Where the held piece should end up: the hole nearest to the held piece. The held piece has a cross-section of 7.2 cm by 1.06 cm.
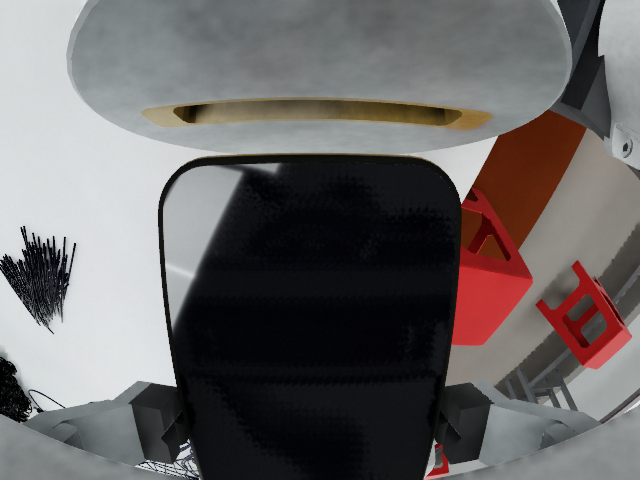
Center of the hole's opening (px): (319, 110)
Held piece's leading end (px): (309, 154)
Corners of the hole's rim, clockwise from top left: (167, 108), (467, 111), (446, 126), (186, 124)
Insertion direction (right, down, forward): [0.00, -1.00, -0.04]
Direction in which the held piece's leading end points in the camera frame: [0.00, -0.99, -0.11]
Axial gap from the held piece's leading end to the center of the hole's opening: 13.2 mm
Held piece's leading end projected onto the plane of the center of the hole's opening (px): (309, 101)
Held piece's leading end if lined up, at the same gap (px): (319, 159)
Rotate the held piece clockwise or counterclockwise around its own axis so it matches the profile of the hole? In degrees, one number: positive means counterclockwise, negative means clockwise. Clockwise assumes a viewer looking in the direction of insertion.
-1
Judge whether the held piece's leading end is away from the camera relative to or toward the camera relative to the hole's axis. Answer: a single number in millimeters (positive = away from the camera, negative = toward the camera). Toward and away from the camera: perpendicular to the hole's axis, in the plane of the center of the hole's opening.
-5.9
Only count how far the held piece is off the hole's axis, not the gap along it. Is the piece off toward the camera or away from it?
toward
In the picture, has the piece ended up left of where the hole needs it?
Yes
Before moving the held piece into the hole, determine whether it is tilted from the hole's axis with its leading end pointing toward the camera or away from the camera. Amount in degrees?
4° toward
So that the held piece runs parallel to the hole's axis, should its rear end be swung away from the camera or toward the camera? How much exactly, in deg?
4° toward
